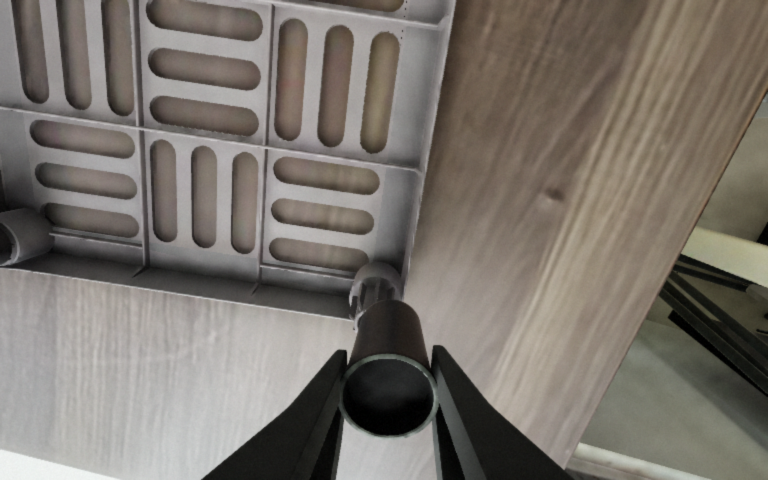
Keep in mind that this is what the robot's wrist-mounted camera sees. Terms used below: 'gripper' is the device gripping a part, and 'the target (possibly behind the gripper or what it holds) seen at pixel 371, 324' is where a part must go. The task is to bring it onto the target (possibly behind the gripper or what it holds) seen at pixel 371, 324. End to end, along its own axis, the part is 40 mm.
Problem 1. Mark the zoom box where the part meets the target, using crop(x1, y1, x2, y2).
crop(300, 270, 470, 440)
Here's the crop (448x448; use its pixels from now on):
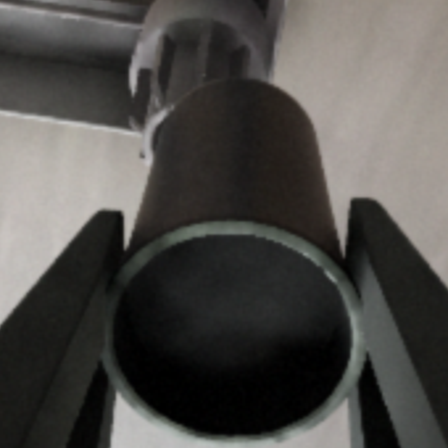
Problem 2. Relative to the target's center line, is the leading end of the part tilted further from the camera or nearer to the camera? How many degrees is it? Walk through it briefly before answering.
If it were straight, the part would be seen about 29° from end-on
It's seen about 29° from end-on
Its back end leans 29 - 29 = 0°
Answer: 0 degrees
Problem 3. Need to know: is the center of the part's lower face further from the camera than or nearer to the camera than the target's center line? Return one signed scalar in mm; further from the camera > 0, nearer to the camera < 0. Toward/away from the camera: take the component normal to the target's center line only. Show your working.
Leading end at (238, 145), target at (188, 144)
Gap along the axis ≈ 4.8 mm
Pushed straight on, it lands at (239, 128)
Its miss has a component of 20.5 px nearer to the camera
Scale that way ≈ 6.03 px/mm
Offset = 20.5 / 6.03 = 3.4 mm
Answer: -3.4
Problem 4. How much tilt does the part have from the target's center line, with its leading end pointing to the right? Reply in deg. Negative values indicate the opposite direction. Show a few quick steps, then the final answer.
Leading end at (238, 145)
30 mm back along its center line: (234, 278)
If it were straight, that would be at (231, 279)
The difference has a component of 2.2 px to the right
At about 8.9 px/mm, that's 2.2 / 8.9 = 0.2 mm
Its back end leans asin(0.2 / 30) = 0° that way
Answer: 0
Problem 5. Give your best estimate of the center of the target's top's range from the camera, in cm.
14.3 cm
